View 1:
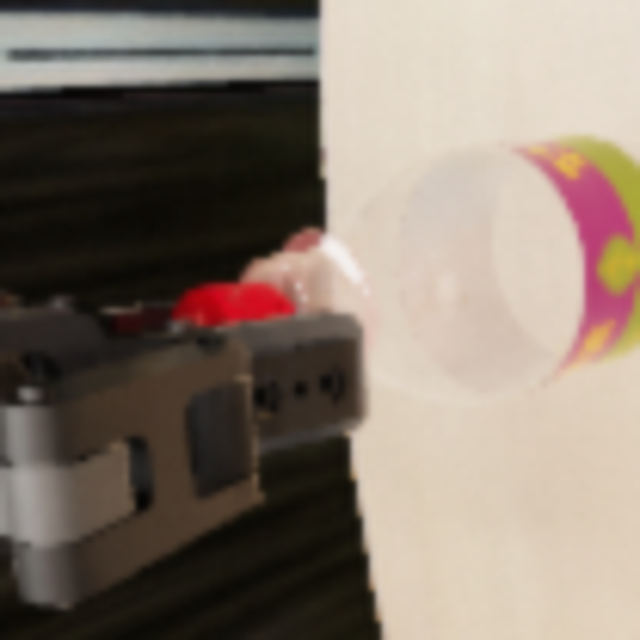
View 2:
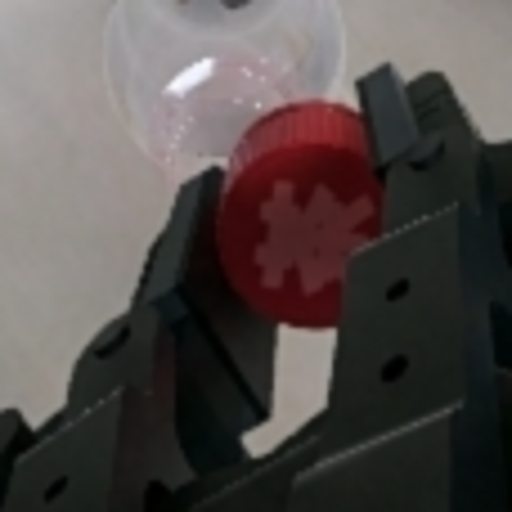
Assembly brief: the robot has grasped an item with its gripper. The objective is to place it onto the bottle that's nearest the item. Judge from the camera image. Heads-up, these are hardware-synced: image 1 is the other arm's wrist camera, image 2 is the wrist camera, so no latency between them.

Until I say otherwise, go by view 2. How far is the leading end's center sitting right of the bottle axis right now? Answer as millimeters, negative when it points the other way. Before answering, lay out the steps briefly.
Leading end at (314, 187), bottle at (236, 169)
Gap along the axis ≈ 14.0 mm
Pushed straight on, it lands at (304, 150)
Its miss has a component of 70.9 px right
Scale that way ≈ 5.67 px/mm
Offset = 70.9 / 5.67 = 12.5 mm
=> 12.5
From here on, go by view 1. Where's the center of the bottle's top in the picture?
(273, 320)
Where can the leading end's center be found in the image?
(266, 359)
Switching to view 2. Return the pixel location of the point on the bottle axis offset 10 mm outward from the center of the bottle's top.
(238, 196)
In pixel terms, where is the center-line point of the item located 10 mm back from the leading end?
(315, 219)
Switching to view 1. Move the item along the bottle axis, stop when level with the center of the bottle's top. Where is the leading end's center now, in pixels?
(313, 345)
